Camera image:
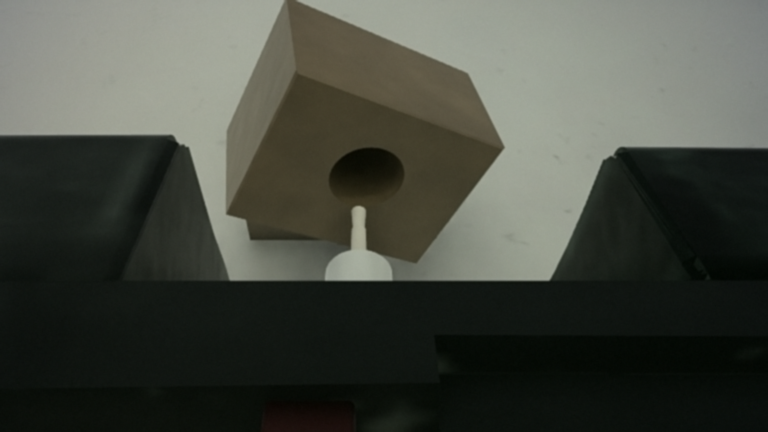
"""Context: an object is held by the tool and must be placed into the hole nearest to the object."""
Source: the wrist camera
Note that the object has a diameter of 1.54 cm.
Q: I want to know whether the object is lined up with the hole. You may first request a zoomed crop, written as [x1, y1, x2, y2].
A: [240, 110, 480, 350]
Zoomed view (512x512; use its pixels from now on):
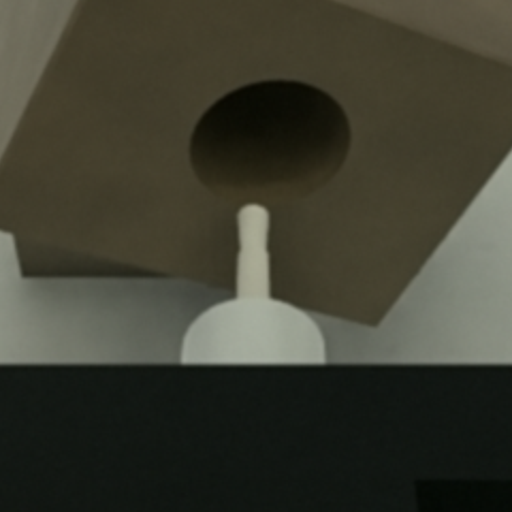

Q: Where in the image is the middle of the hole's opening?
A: x=270, y=145

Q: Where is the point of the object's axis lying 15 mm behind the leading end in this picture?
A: x=253, y=291

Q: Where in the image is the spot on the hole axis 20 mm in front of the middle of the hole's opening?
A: x=297, y=260

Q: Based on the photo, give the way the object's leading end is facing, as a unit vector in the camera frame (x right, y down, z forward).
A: [-0.03, -0.62, 0.78]

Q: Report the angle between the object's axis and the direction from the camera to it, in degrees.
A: 38

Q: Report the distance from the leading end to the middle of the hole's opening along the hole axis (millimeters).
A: 2.2

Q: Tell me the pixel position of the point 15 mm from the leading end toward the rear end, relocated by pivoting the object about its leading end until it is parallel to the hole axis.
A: x=271, y=298

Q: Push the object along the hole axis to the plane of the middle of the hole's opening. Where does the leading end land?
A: x=250, y=199

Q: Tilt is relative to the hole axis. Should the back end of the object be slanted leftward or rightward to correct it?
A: It should be slanted rightward.

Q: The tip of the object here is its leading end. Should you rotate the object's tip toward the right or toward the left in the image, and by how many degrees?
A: Toward the left, 7°

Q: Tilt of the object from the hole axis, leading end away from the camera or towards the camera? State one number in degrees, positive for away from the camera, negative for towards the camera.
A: 6

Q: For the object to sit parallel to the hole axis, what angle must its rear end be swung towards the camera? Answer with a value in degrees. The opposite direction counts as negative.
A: -6

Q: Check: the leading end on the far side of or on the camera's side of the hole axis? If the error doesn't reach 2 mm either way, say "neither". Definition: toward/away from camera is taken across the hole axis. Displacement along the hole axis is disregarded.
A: far side

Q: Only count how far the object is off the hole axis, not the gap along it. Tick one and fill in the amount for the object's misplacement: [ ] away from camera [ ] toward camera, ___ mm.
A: Away from camera, 7.9 mm
